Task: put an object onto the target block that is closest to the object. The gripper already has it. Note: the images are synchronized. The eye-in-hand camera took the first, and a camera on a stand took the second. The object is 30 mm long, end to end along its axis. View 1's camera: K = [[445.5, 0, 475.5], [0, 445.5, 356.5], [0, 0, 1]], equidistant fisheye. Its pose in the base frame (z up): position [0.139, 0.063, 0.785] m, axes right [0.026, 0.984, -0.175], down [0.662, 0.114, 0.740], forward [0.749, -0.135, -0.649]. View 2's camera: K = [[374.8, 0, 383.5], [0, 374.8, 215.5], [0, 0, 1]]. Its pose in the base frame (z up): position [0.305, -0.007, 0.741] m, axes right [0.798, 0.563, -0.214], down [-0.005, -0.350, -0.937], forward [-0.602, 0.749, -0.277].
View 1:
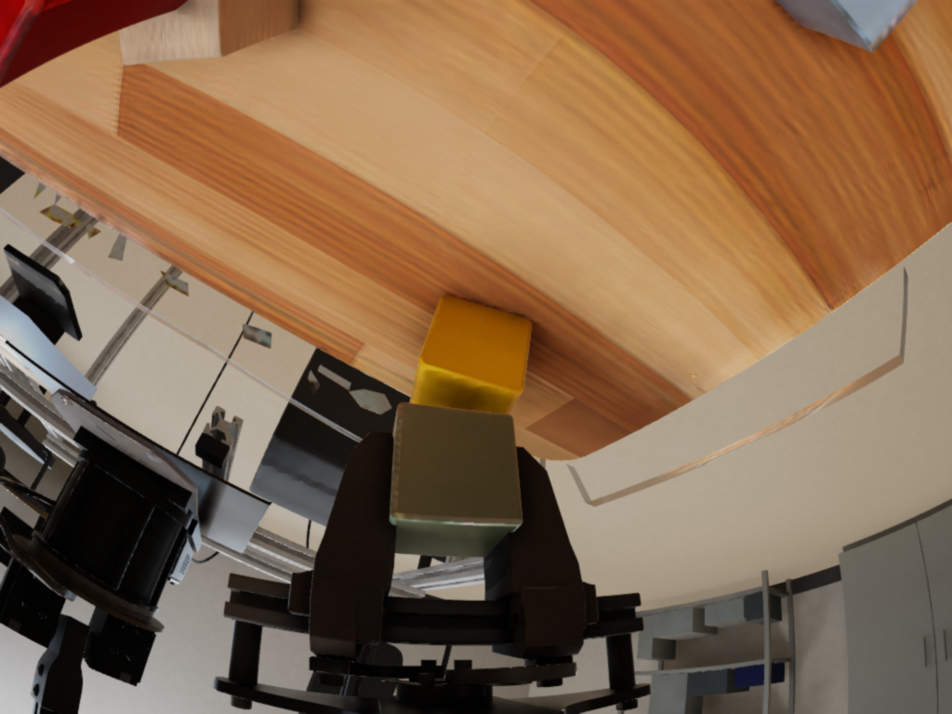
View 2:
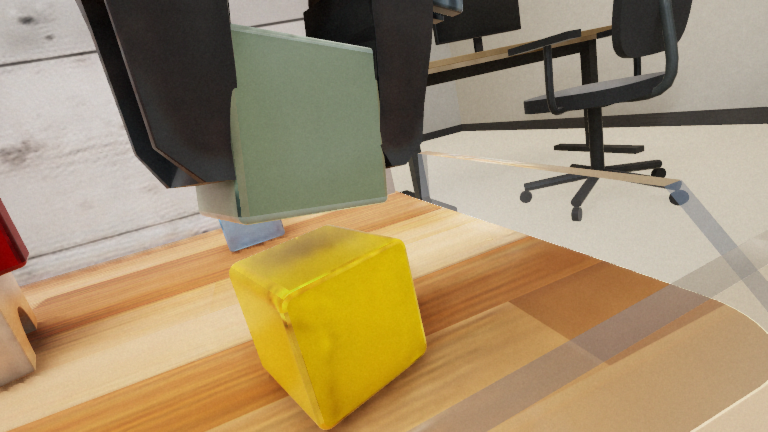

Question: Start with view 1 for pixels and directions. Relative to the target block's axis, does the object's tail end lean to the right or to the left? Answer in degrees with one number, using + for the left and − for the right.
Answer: -12

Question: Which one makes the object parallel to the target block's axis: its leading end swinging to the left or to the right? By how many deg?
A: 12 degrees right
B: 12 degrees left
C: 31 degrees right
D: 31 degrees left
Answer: A

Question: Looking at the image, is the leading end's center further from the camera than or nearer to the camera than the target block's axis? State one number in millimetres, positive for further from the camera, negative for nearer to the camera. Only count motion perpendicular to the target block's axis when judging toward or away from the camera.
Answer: 0

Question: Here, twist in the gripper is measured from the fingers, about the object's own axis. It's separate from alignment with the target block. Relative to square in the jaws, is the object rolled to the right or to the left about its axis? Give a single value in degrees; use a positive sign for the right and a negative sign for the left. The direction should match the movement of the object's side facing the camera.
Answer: 1

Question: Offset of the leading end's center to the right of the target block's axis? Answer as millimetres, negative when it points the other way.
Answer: -2

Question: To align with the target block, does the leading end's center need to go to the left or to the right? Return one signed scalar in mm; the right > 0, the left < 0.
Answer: 2

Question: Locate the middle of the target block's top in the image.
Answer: (458,409)

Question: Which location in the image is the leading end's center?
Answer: (446,435)

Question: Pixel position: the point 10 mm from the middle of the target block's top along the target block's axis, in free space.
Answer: (451,438)

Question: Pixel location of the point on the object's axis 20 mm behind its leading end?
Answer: (447,503)

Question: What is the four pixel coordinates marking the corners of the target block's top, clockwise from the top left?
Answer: (418,364), (521,394), (492,445), (406,420)

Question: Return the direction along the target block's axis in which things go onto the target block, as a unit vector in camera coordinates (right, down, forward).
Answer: [0.17, -0.74, 0.65]

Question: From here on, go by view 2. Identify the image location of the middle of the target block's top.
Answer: (311,250)

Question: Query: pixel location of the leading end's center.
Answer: (291,211)

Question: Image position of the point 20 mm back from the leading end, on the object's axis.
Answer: (280,112)

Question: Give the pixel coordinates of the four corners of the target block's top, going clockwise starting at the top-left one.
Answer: (226,264), (330,221), (403,235), (279,298)

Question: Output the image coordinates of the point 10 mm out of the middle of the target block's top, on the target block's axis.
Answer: (298,207)

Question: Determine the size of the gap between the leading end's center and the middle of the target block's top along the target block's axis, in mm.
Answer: 10 mm

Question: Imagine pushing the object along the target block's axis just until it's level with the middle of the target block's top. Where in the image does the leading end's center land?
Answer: (303,253)

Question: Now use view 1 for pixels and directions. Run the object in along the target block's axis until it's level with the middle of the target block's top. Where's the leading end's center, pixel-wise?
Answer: (453,406)

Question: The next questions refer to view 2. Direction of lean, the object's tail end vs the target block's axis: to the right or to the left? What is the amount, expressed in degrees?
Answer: Right, 10 degrees

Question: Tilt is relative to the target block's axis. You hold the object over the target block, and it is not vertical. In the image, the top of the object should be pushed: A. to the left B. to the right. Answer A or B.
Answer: A
